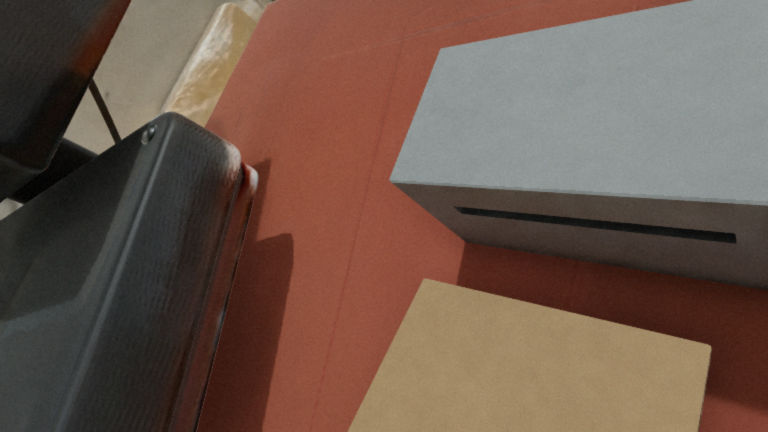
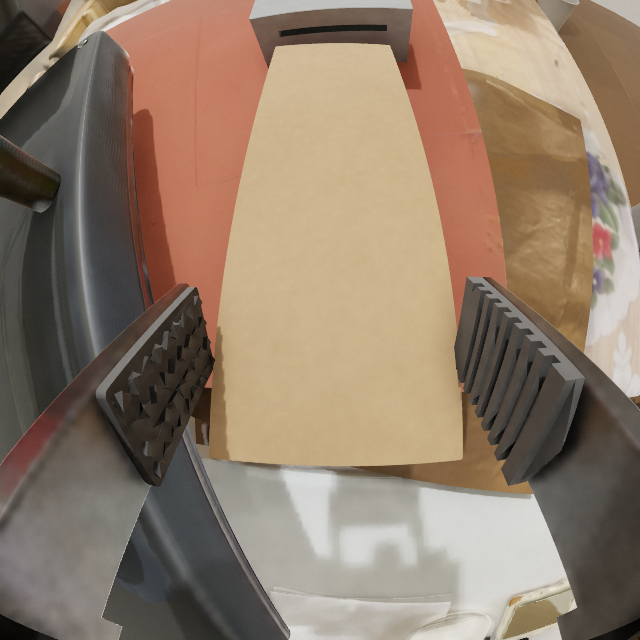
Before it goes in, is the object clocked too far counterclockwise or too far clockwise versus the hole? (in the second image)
clockwise
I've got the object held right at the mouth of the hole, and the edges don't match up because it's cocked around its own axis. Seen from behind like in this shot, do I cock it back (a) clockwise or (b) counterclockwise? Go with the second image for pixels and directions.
b
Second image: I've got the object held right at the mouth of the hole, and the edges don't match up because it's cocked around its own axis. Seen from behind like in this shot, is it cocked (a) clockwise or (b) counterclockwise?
a
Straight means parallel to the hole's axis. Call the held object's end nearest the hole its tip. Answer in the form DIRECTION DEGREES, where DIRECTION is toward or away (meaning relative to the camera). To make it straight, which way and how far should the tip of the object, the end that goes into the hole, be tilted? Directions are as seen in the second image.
toward 14
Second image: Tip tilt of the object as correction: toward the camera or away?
As correction, the tip should be tilted 14° toward the camera.
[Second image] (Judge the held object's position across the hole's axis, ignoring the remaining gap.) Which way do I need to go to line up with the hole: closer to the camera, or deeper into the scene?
Deeper into the scene.
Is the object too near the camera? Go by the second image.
Yes
